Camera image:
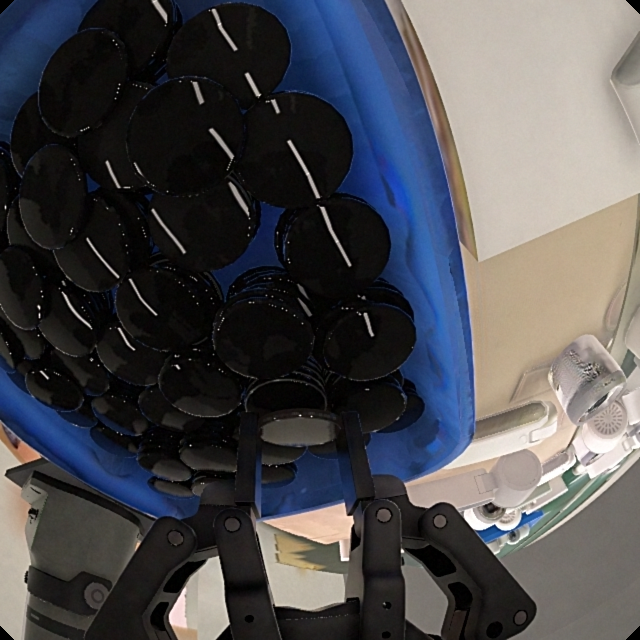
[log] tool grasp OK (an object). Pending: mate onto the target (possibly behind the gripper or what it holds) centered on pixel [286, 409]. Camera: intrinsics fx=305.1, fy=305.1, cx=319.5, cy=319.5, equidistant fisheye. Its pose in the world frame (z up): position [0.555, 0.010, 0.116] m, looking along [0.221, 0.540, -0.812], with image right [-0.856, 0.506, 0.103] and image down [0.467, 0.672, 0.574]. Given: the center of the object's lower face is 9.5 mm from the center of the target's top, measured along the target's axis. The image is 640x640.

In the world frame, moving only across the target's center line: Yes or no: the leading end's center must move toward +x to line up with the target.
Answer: yes
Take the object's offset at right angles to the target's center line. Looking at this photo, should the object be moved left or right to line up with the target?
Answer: It should be moved left.
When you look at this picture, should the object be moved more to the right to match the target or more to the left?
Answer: left
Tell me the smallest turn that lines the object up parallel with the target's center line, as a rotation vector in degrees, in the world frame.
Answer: [10, -9, 0]
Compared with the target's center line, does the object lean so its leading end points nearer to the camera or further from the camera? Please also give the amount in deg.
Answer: 13.3 degrees nearer
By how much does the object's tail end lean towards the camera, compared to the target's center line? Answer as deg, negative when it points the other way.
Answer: -13.3
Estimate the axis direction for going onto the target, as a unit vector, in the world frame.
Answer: [0.00, 0.00, -1.00]
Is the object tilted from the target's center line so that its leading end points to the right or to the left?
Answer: right
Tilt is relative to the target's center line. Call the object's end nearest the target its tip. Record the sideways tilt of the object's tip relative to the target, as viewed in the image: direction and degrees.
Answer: Right, 1.8°
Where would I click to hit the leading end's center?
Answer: [299, 426]
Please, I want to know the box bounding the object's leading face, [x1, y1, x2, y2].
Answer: [255, 408, 343, 440]
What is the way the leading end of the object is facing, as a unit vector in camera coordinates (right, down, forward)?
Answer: [-0.06, -0.75, 0.66]
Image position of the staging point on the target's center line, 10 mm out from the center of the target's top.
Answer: [286, 428]
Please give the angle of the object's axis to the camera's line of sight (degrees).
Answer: 68.4
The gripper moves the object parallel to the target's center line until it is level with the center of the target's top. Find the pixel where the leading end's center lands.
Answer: [298, 408]
